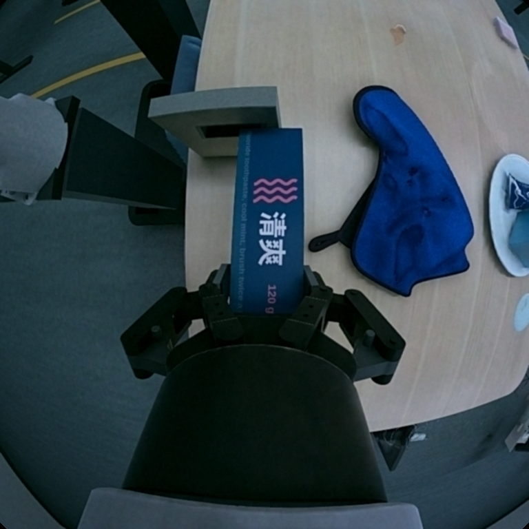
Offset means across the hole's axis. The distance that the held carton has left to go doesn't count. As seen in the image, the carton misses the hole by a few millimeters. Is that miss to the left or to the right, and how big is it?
To the right, 33.7 mm
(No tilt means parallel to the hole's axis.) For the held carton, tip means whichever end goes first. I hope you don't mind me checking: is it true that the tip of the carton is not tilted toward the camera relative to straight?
Yes
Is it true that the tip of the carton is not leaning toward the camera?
Yes
